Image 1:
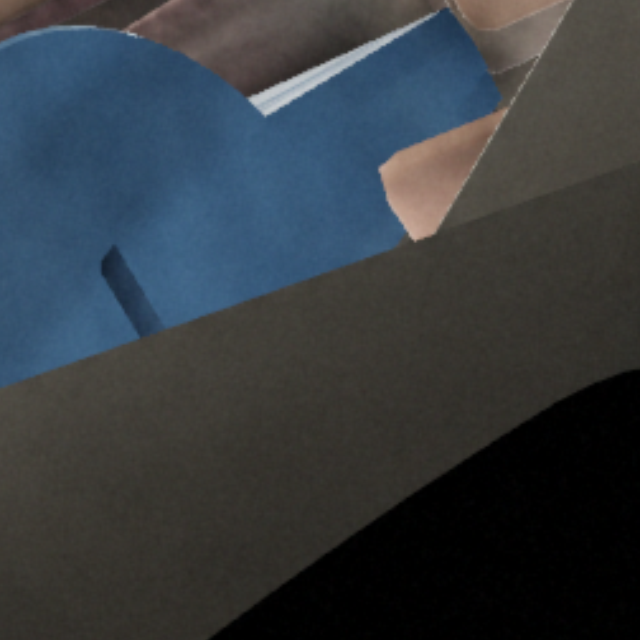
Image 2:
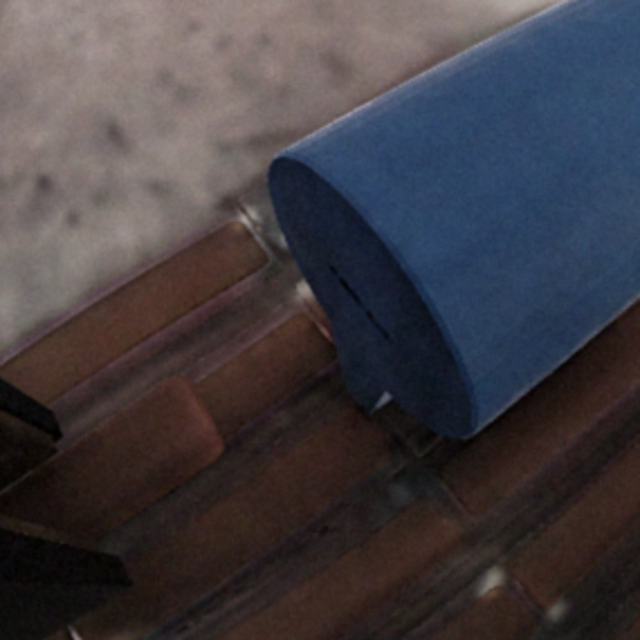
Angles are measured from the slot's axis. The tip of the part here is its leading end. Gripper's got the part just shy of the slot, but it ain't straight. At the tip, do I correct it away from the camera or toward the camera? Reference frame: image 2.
Away
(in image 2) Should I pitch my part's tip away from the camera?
Yes.
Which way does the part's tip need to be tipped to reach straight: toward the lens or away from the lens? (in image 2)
Away from the lens, by 9°.
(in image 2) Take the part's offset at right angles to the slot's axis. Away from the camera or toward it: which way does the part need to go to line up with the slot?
away
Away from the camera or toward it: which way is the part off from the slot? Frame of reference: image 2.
toward
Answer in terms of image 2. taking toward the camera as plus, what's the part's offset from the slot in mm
+2.0 mm
